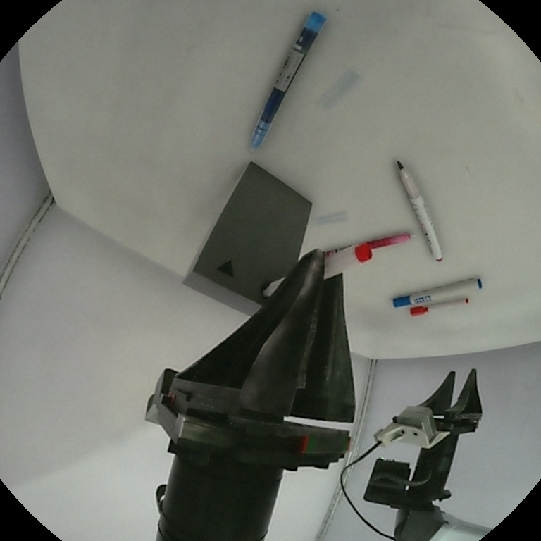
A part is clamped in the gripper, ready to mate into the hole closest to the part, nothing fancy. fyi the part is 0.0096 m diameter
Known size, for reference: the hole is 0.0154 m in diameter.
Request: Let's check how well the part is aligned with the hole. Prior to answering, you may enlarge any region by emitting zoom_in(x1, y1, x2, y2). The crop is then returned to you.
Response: zoom_in(200, 230, 300, 330)
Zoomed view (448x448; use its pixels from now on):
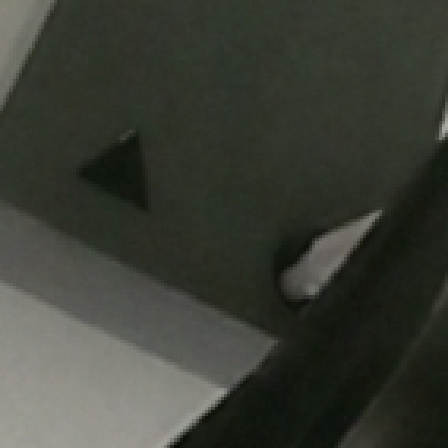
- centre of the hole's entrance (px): [315, 273]
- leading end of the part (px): [289, 286]
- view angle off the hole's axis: 33°
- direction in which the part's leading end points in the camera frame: [-0.55, 0.29, 0.78]
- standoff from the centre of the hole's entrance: 1.0 mm
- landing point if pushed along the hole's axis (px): [286, 287]
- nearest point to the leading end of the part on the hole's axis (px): [318, 272]
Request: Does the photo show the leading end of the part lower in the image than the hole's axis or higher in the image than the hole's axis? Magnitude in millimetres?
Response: lower, 0.4 mm
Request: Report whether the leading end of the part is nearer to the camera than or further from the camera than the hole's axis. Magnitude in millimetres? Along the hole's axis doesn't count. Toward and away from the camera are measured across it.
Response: nearer, 5.9 mm
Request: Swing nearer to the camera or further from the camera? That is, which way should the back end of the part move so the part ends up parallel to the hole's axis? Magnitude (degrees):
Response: nearer, 3°
